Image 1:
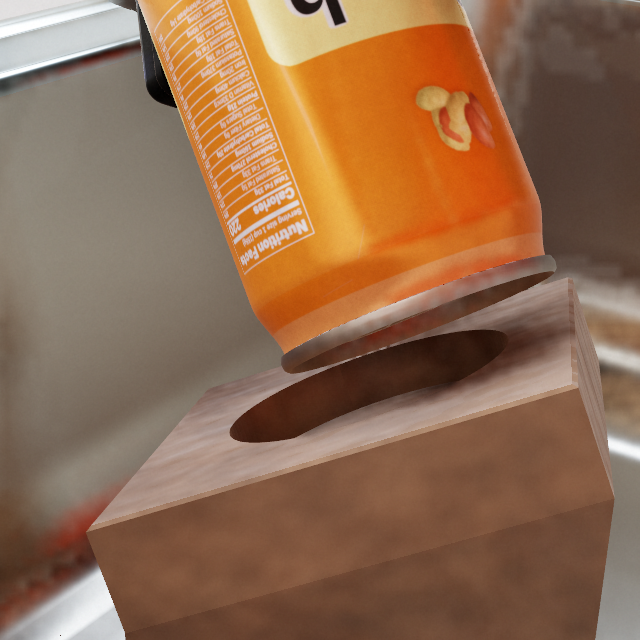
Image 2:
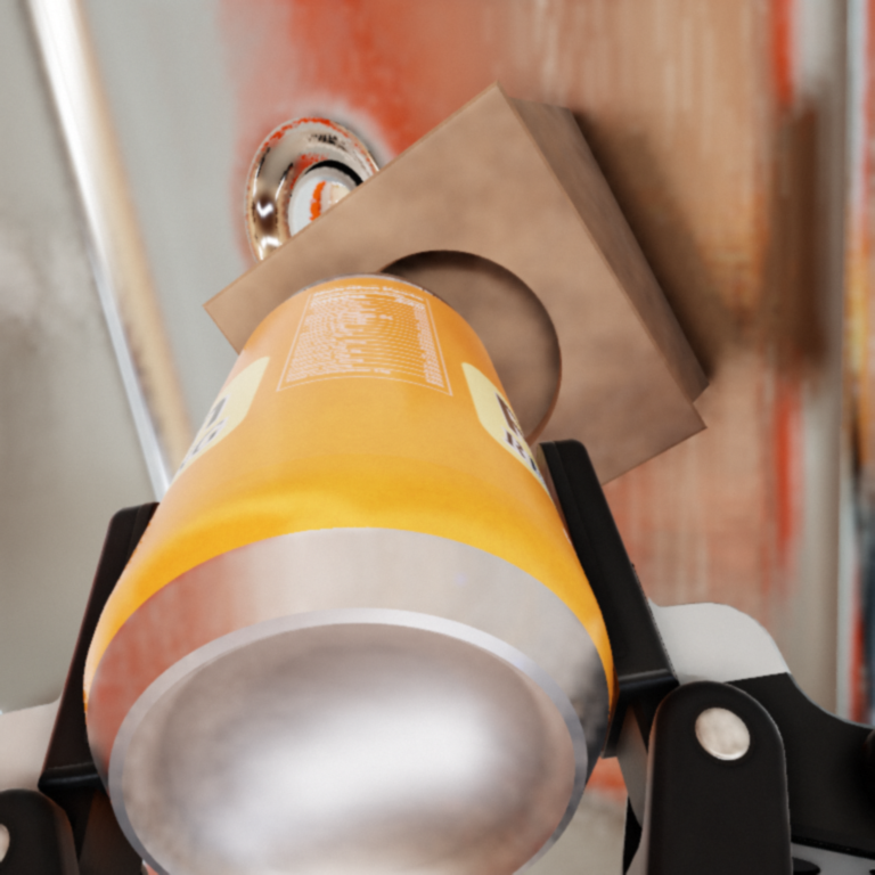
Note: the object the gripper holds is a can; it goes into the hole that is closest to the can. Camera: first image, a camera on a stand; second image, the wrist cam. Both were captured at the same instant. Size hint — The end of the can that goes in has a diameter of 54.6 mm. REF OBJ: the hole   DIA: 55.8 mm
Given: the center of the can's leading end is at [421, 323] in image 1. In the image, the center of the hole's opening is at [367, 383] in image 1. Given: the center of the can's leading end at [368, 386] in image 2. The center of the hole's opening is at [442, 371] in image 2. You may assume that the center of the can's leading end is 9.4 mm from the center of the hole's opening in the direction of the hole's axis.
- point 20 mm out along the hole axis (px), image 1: [333, 285]
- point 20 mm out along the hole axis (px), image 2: [432, 390]

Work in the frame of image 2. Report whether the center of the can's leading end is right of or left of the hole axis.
left

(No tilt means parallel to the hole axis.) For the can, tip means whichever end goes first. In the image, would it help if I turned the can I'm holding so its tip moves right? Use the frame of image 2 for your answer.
Yes

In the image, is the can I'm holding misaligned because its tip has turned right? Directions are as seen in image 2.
No
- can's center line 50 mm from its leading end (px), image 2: [364, 501]

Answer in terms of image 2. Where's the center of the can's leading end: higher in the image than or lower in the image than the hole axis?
lower

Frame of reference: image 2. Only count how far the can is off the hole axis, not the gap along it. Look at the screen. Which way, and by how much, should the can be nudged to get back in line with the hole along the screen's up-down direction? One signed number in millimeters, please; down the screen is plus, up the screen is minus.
-2 mm

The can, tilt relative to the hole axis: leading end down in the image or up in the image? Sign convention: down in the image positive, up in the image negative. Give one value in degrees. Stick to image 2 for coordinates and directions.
-9

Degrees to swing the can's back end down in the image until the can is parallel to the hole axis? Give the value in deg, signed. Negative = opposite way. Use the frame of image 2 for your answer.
-9
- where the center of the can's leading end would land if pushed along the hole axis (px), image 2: [376, 378]
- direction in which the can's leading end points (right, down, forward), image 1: [0.35, 0.93, -0.10]
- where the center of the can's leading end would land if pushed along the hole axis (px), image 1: [437, 371]
